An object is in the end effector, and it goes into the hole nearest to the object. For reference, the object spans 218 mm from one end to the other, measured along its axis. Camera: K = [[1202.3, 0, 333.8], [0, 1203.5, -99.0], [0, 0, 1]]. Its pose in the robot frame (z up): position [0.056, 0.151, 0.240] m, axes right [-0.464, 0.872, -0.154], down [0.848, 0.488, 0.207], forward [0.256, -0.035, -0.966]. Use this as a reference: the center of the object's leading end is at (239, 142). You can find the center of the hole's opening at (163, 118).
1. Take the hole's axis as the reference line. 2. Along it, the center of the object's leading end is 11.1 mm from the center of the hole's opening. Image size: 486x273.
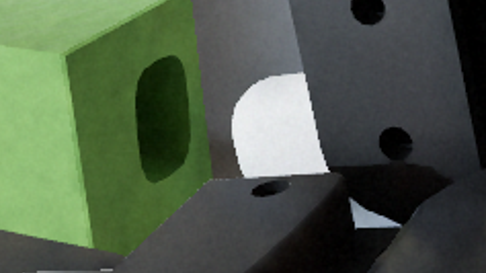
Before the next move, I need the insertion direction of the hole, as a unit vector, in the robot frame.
[0.49, -0.80, -0.34]
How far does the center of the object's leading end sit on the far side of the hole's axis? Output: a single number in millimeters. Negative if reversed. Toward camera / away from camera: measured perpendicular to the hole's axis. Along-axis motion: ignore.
+7
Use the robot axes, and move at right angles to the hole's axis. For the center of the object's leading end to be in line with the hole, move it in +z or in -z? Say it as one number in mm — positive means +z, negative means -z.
+5
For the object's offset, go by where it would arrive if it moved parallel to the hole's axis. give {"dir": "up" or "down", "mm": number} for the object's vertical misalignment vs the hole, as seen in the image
{"dir": "down", "mm": 2}
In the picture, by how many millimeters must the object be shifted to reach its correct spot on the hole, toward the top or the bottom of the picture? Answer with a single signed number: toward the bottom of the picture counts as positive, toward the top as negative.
-2 mm
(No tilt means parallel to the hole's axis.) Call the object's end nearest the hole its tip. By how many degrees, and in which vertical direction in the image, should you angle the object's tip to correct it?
13.6° up
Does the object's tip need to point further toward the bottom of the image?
No
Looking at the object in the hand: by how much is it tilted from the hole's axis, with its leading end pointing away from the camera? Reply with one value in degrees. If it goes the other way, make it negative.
-6.2
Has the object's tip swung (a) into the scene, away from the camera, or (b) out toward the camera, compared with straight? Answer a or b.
b
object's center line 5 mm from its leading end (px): (266, 140)
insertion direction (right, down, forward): [-0.87, -0.05, 0.48]
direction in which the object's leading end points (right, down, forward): [-0.93, 0.15, 0.33]
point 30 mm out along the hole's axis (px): (320, 145)
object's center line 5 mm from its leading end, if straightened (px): (264, 147)
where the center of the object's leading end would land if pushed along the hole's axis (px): (184, 133)
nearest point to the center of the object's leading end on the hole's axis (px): (219, 127)
